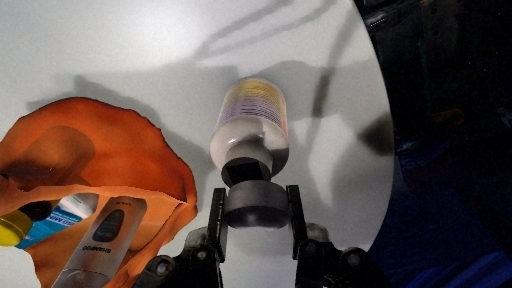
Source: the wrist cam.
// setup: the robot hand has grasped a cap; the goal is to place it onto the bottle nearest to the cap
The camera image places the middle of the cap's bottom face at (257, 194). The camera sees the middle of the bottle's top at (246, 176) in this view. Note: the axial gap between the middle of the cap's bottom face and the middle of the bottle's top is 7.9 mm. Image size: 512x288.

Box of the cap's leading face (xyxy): [228, 180, 286, 207]
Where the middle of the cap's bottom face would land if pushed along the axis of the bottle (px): (257, 185)
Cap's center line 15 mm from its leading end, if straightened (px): (255, 214)
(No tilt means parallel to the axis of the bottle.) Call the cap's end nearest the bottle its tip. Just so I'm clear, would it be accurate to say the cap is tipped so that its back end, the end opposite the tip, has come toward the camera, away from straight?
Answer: No
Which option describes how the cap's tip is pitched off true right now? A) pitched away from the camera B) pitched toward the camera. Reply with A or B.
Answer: B
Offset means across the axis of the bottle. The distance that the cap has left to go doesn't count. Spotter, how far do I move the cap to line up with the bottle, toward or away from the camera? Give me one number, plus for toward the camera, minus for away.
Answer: +7.5 mm
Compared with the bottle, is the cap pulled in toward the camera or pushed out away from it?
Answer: Pushed out
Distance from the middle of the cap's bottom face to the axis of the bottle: 11.0 mm
